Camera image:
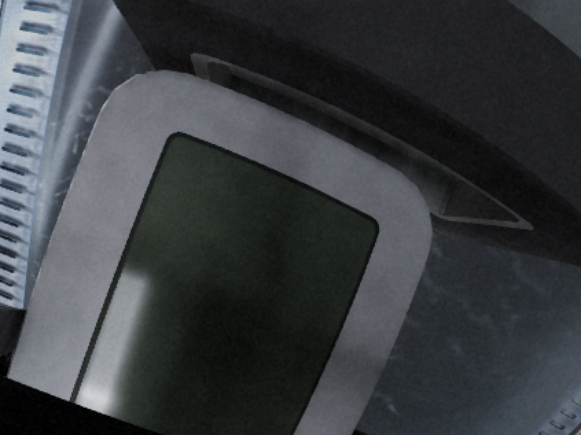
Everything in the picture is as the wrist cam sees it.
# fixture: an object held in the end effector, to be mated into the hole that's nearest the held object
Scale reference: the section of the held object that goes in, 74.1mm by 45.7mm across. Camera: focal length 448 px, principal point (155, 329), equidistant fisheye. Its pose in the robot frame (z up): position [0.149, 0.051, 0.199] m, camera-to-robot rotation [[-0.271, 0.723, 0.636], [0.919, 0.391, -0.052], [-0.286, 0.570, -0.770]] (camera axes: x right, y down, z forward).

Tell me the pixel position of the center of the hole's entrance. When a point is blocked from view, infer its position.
(354, 149)
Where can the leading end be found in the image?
(275, 140)
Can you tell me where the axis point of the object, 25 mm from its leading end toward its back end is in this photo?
(240, 234)
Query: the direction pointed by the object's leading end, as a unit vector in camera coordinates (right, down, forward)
[0.36, -0.92, -0.18]
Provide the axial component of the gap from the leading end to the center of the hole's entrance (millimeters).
6.1 mm
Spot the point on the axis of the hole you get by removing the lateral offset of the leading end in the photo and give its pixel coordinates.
(345, 171)
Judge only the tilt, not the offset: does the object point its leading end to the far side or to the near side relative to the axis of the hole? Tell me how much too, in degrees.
Far side, 7 degrees
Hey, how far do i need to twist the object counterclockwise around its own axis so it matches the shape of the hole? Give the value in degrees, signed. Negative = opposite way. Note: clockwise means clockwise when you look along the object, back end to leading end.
7
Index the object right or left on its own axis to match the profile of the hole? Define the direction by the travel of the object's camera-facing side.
Left
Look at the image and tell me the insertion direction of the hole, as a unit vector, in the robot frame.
[-0.93, 0.00, -0.37]
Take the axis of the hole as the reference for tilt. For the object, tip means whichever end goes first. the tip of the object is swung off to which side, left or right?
left
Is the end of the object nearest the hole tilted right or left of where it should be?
left
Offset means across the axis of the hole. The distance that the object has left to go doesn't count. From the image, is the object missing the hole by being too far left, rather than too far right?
Yes
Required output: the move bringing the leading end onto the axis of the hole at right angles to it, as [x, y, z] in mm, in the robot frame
[-0.6, 18.4, 1.6]
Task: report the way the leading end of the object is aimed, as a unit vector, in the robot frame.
[-0.87, -0.02, -0.49]
